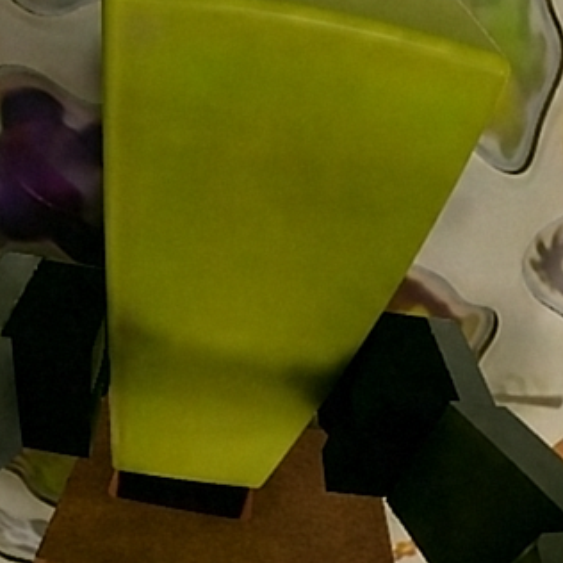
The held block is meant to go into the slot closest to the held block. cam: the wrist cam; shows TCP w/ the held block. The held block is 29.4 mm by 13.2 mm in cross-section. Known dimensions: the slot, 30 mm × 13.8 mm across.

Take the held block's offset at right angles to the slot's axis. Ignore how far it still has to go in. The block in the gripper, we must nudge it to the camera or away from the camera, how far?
Away from the camera, 1.6 mm.

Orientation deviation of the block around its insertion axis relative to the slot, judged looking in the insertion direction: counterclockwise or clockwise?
counterclockwise

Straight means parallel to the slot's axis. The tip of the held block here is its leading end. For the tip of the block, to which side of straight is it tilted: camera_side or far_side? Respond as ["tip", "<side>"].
["tip", "far_side"]

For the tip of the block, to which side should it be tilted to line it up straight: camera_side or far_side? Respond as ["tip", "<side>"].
["tip", "camera_side"]

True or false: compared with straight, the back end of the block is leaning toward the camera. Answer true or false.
true
